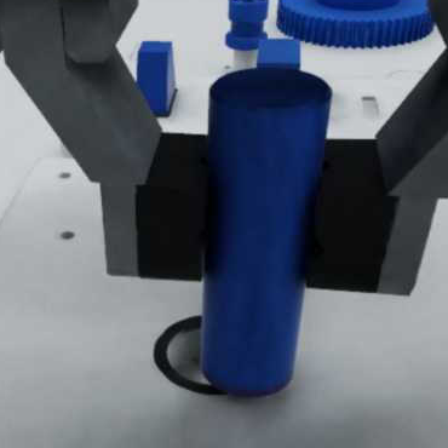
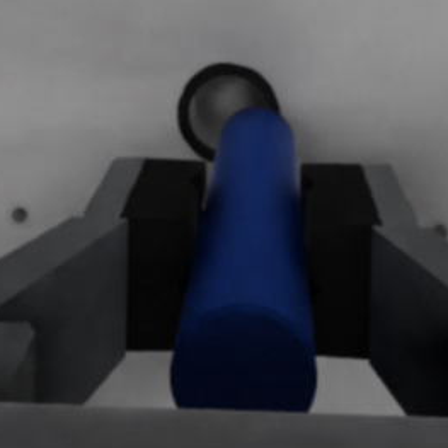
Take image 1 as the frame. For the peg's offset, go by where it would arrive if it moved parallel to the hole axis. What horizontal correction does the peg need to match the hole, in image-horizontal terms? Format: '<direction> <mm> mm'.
left 6.0 mm

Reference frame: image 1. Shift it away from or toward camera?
Away
